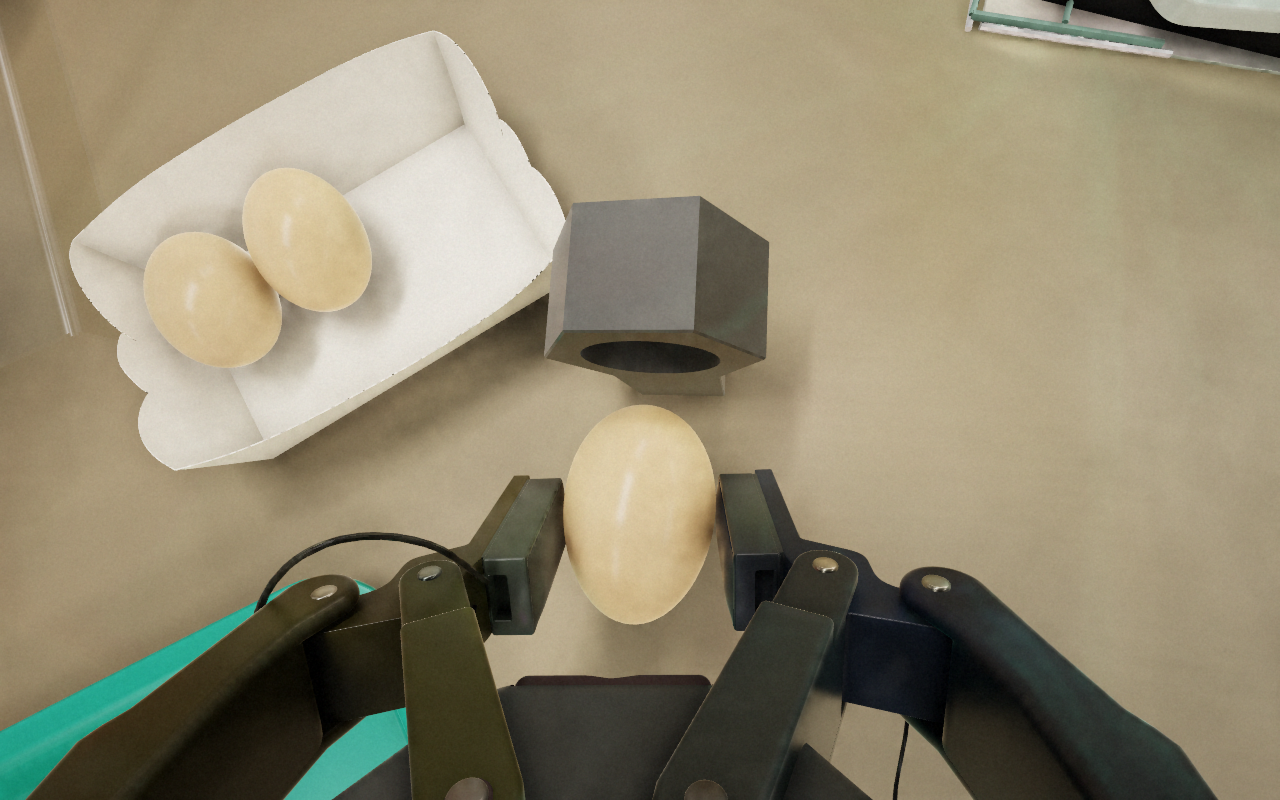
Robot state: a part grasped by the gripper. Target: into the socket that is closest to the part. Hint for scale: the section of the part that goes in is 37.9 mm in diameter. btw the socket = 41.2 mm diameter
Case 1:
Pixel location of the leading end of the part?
(647, 406)

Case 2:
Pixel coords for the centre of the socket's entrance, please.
(650, 359)

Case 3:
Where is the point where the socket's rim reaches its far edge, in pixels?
(649, 372)

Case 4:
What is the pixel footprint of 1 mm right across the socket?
3.4

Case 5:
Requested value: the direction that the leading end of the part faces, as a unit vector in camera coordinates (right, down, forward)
[0.08, -0.96, 0.26]

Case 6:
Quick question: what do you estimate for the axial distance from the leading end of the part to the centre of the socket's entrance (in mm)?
14.2

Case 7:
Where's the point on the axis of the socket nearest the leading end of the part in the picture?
(647, 406)

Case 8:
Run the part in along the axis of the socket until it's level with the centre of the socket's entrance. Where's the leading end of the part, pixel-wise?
(650, 359)

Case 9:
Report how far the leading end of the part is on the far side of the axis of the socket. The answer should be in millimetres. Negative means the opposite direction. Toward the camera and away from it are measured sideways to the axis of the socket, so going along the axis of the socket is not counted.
0.5

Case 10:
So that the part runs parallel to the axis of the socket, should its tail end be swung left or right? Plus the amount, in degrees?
1 degree right

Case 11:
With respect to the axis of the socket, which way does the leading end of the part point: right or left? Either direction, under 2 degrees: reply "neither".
neither

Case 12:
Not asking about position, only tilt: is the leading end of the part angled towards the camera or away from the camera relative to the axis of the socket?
Away

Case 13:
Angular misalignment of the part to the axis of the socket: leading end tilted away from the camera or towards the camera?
Away

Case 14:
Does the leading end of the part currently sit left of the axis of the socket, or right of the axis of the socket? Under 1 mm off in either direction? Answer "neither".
neither
